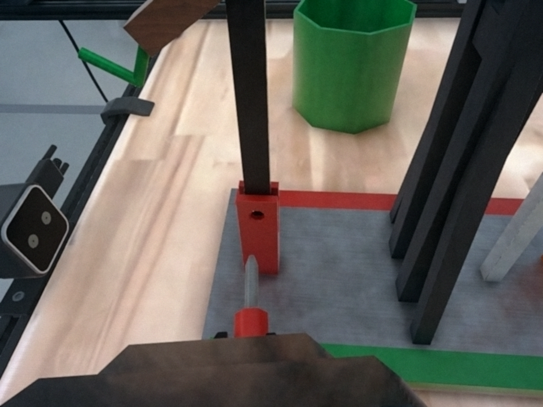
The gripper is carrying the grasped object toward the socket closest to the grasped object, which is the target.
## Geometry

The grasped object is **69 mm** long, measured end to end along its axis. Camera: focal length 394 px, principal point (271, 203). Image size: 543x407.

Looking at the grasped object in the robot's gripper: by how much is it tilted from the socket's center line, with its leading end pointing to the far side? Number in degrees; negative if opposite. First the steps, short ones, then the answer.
If it were straight, the grasped object would be seen about 55° from end-on
It's seen about 51° from end-on
Its tail end leans 55 - 51 = 4° to the near side, so its leading end points to the far side
Final answer: 4

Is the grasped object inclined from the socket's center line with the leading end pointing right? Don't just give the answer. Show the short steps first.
Leading end at (251, 256)
30 mm back along its center line: (251, 310)
If it were straight, that would be at (244, 312)
The difference has a component of 6.8 px right
At about 2.29 px/mm, that's 6.8 / 2.29 = 3.0 mm
Its tail end leans asin(3.0 / 30) = 6° that way, so its leading end points left
Final answer: No

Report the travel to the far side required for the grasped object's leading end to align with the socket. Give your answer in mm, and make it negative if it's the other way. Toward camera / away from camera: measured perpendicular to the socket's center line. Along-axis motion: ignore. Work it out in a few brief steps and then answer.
Leading end at (251, 256), socket at (257, 216)
Gap along the axis ≈ 28.3 mm
Pushed straight in, it lands at (257, 212)
Its miss has a component of 3.8 px to the near side
Scale that way ≈ 1.21 px/mm
Offset = 3.8 / 1.21 = 3.1 mm
Final answer: 3.1

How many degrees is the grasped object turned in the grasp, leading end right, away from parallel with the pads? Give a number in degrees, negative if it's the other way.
1

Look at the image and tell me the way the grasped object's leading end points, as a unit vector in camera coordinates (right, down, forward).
[-0.04, -0.69, 0.72]

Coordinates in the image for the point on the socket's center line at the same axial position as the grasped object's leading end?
(251, 259)
